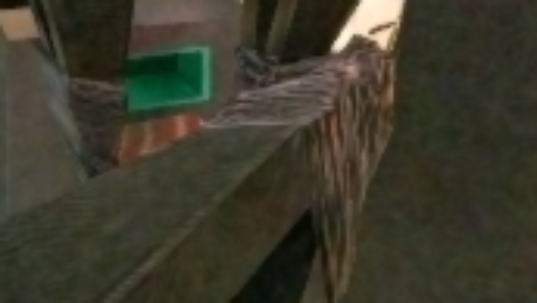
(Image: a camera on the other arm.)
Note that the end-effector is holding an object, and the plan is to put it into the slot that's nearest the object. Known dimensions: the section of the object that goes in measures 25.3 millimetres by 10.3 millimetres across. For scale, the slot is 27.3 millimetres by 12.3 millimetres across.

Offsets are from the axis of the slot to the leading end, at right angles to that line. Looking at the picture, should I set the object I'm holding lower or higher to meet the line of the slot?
higher
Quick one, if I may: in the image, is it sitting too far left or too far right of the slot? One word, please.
left
